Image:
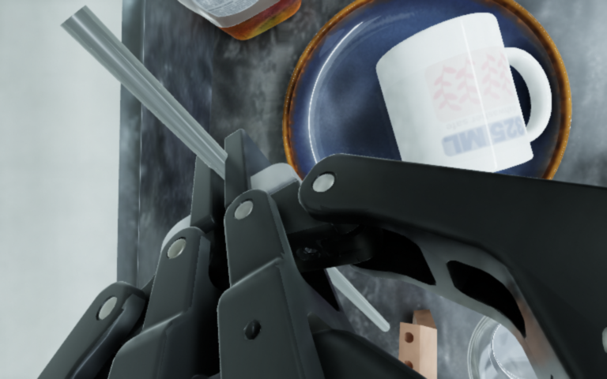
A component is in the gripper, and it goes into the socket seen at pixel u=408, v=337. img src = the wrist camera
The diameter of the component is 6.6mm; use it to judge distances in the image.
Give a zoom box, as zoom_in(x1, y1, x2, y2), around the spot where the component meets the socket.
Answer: zoom_in(340, 279, 440, 379)
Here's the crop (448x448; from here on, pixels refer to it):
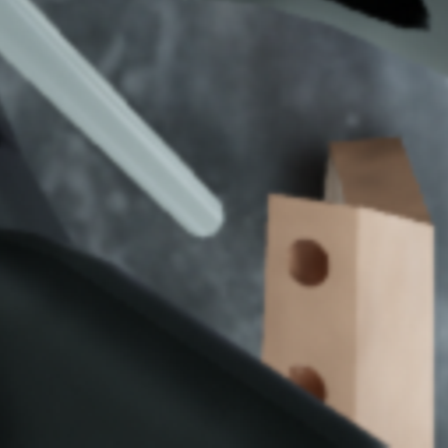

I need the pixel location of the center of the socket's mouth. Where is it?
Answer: [307, 262]

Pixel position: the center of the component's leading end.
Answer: [201, 214]

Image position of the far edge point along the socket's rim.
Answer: [286, 258]

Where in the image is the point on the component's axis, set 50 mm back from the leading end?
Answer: [93, 105]

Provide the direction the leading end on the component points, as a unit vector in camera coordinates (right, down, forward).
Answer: [0.46, 0.58, 0.68]

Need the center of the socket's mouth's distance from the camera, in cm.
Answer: 26.5 cm

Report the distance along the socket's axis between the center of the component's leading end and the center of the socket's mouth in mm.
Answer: 27.2 mm

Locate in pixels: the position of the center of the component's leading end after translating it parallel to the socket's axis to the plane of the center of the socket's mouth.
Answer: [273, 229]

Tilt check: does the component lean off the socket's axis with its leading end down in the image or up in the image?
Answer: Down

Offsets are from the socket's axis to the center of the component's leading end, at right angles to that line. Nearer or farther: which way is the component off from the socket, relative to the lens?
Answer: Farther

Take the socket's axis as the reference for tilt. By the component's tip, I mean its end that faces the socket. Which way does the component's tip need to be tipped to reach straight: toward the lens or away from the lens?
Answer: Toward the lens, by 8°.
